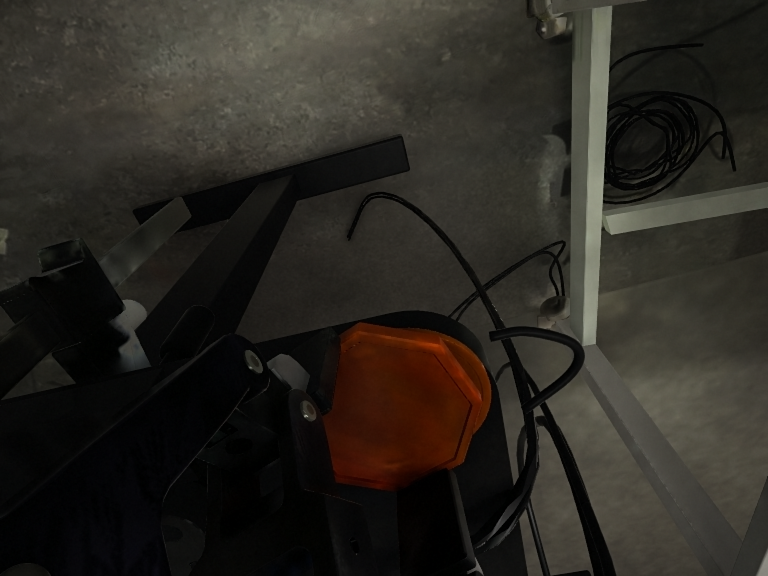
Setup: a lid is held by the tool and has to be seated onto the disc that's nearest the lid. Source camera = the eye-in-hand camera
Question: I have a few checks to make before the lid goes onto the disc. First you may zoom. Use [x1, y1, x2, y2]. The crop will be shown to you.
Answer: [220, 110, 610, 500]
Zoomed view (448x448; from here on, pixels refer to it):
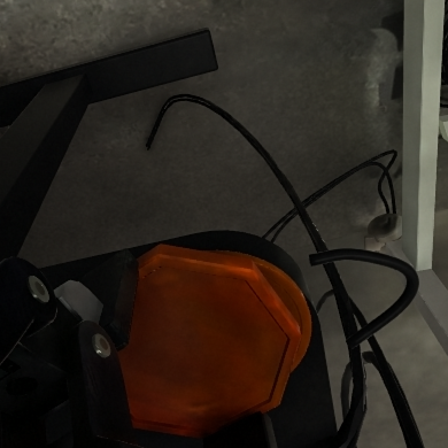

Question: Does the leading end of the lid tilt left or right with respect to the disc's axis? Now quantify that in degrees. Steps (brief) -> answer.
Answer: Leading end at x=186, y=340
10 mm back along its center line: x=185, y=363
If it were straight, that would be at x=187, y=366
The difference has a component of 1.8 px left
At about 3.48 px/mm, that's 1.8 / 3.48 = 0.5 mm
Its rear end leans asin(0.5 / 10) = 3° that way, so its leading end points right
Answer: right, 3°

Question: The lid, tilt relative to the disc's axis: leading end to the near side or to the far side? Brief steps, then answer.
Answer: Leading end at x=186, y=340
10 mm back along its center line: x=185, y=363
If it were straight, that would be at x=187, y=366
The difference has a component of 3.1 px to the near side
At about 2.45 px/mm, that's 3.1 / 2.45 = 1.3 mm
Its rear end leans asin(1.3 / 10) = 7° that way, so its leading end points to the far side
Answer: far side

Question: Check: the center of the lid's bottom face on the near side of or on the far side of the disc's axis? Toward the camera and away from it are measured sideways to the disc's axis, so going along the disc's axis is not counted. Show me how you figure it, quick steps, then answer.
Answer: Leading end at x=186, y=340, disc at x=210, y=338
Gap along the axis ≈ 8.4 mm
Pushed straight on, it lands at x=186, y=321
Its miss has a component of 18.3 px to the near side
Scale that way ≈ 2.28 px/mm
Offset = 18.3 / 2.28 = 8.0 mm
Answer: near side

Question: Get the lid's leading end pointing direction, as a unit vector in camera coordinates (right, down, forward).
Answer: [0.03, -0.39, 0.92]

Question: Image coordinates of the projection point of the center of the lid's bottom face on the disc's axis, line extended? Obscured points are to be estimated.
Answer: x=212, y=358
